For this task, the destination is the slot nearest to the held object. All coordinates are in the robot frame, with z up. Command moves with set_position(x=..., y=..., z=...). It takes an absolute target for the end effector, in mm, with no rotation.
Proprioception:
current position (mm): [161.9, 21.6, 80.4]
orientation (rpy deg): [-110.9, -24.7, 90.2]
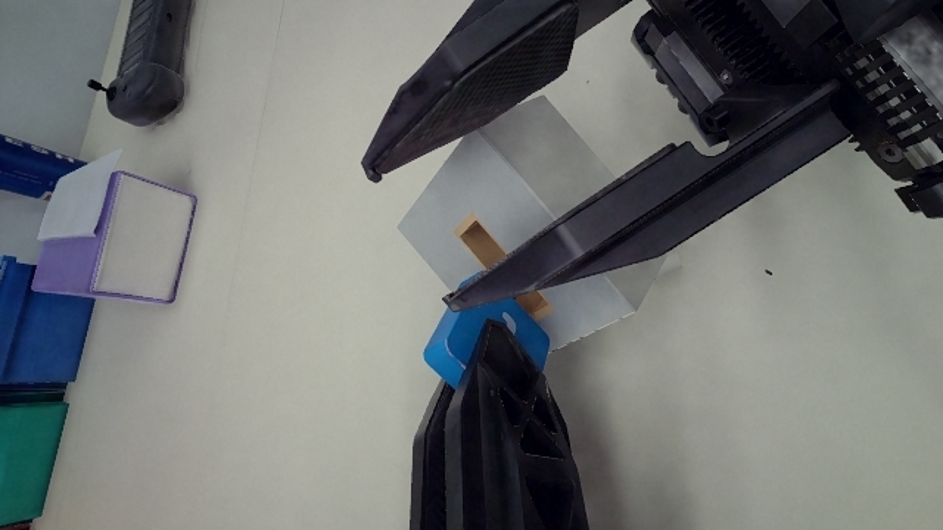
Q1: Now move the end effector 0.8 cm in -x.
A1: set_position(x=153.9, y=21.6, z=80.4)

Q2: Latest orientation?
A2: [-110.9, -24.7, 90.2]
